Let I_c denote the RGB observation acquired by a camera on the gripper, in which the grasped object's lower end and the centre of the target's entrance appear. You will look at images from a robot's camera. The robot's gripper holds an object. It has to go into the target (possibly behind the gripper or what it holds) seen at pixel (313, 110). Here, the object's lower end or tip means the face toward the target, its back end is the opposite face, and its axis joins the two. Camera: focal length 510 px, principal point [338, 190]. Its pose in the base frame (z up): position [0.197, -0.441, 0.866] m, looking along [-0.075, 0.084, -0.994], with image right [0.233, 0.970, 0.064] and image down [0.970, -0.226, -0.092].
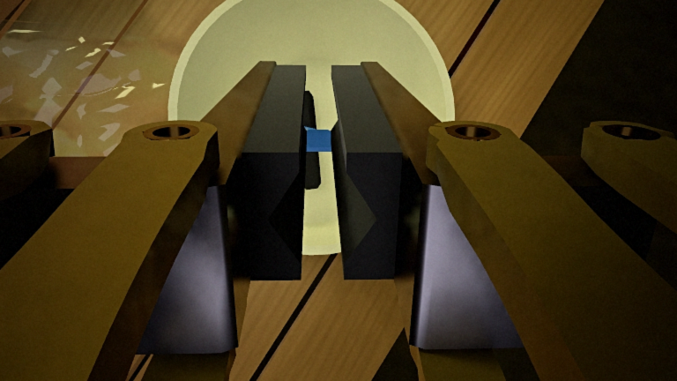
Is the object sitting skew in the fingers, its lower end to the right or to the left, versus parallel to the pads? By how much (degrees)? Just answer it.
0 degrees
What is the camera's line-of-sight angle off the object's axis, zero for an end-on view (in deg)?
17 degrees
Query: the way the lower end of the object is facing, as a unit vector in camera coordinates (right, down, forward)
[-0.05, 0.20, 0.98]
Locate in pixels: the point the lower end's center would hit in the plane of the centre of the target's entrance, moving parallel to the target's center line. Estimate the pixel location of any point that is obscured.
[316, 159]
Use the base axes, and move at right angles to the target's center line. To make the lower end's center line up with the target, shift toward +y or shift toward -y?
+y
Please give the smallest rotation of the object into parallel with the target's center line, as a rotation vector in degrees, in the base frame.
[0, 6, 0]
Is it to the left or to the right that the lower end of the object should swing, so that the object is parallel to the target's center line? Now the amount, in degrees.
left, 1 degree
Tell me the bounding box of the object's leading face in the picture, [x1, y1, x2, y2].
[303, 133, 333, 151]
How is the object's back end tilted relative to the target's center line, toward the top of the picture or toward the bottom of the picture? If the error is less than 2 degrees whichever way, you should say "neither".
up
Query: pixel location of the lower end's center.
[318, 142]
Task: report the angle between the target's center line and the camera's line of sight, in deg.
14 degrees
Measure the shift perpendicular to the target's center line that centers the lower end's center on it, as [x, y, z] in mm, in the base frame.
[-16.3, 3.1, 0.0]
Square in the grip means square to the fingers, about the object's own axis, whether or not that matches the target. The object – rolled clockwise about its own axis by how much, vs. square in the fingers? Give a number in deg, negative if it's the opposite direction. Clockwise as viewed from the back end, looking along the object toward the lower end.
0
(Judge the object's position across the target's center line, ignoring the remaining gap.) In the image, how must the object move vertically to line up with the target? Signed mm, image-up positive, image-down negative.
+17 mm
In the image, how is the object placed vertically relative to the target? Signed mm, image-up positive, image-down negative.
-17 mm
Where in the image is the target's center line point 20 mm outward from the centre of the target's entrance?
[314, 93]
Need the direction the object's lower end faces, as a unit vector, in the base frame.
[0.11, -0.01, -0.99]
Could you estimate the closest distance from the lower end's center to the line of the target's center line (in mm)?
17 mm
